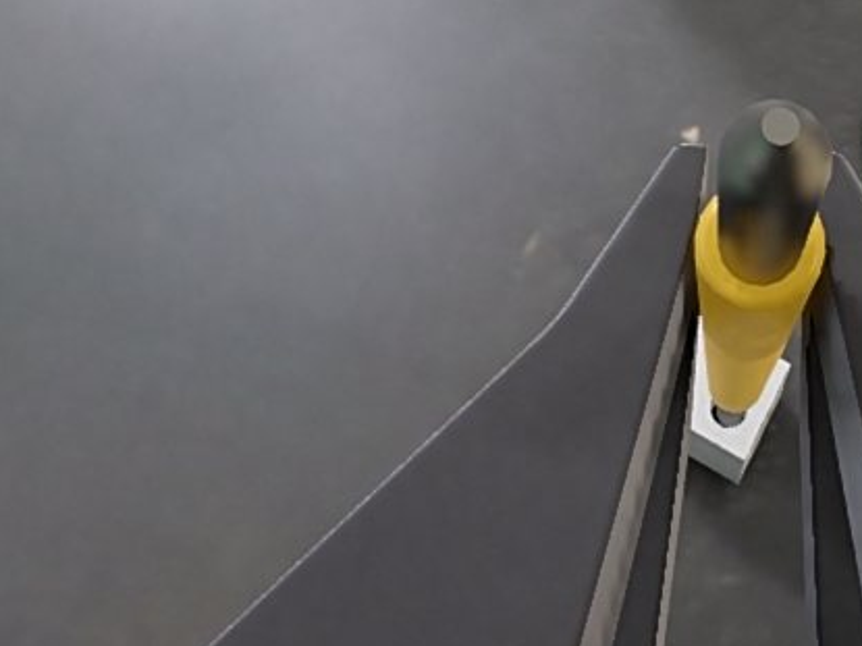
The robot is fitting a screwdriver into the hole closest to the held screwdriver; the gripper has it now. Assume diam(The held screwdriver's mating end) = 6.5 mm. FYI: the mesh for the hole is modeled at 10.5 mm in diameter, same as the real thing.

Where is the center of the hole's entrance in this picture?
[729, 407]
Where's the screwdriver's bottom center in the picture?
[730, 413]
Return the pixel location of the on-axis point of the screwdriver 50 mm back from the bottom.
[733, 399]
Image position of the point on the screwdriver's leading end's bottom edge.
[730, 427]
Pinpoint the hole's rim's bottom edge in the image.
[728, 428]
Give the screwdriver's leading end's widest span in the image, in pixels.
29 px
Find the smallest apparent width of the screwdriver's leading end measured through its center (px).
26 px
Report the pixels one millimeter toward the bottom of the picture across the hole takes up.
3.9
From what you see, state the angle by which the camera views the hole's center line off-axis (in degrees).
11°
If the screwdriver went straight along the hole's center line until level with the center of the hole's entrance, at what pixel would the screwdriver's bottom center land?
[726, 433]
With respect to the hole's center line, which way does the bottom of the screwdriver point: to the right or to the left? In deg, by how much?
Right, 1°
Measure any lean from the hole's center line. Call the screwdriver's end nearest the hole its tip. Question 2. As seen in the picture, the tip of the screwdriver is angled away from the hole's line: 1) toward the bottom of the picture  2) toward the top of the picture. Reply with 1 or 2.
2
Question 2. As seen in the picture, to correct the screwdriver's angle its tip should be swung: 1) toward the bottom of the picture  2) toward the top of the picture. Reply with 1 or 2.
1
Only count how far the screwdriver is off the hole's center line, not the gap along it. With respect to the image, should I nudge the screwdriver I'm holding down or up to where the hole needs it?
up
